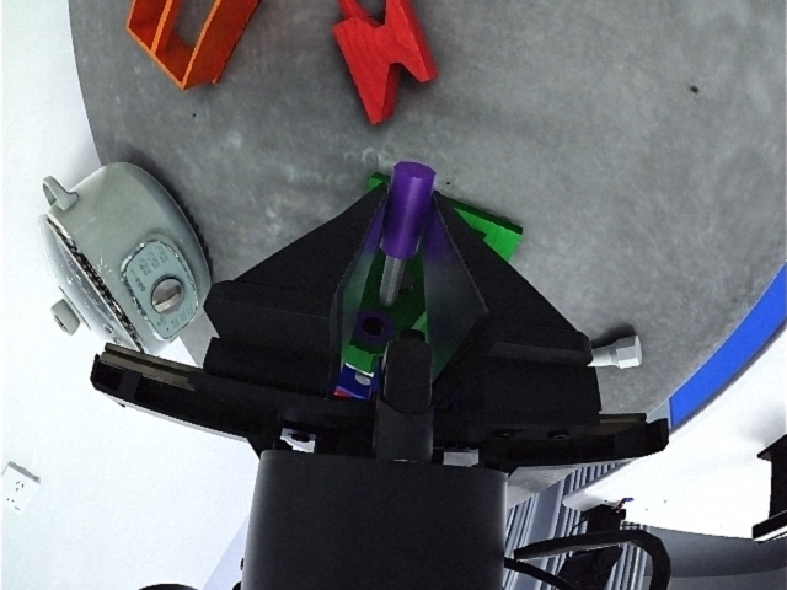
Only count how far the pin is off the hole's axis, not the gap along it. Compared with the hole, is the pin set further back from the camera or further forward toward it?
Further back
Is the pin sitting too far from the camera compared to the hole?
Yes
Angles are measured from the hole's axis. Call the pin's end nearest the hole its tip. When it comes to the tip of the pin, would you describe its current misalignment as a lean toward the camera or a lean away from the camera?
Toward
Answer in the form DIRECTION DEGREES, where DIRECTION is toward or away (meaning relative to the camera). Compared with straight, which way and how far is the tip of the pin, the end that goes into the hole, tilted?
toward 5
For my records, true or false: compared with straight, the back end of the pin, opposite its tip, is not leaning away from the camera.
False
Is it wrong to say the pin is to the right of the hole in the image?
No
